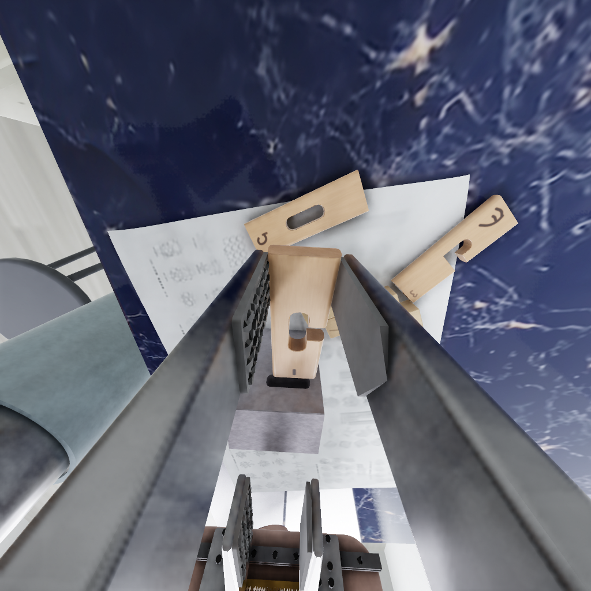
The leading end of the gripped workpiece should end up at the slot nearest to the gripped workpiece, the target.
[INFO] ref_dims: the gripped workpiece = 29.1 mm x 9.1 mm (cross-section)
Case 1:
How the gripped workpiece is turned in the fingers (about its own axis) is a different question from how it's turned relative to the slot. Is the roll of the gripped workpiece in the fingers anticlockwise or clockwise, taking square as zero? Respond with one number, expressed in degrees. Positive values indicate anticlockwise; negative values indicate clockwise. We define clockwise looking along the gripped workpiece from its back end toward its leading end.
-1
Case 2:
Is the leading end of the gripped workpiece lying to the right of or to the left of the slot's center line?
Right
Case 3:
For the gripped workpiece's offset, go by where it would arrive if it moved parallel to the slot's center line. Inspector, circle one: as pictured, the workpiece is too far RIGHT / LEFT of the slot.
Right
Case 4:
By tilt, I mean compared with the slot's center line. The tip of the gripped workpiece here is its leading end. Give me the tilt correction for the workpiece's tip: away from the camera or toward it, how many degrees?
Toward the camera, 15°
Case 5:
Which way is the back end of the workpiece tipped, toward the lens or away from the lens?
Toward the lens
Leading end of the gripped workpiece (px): (294,372)
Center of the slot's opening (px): (288,381)
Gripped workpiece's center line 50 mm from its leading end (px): (298,321)
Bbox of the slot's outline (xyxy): [266, 374, 310, 388]
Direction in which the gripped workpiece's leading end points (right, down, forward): [-0.05, 0.77, 0.63]
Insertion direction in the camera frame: [-0.05, 0.91, 0.41]
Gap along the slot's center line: 11 mm
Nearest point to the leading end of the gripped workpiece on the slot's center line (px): (288,369)
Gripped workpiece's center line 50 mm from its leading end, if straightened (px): (298,306)
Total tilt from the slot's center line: 15 degrees
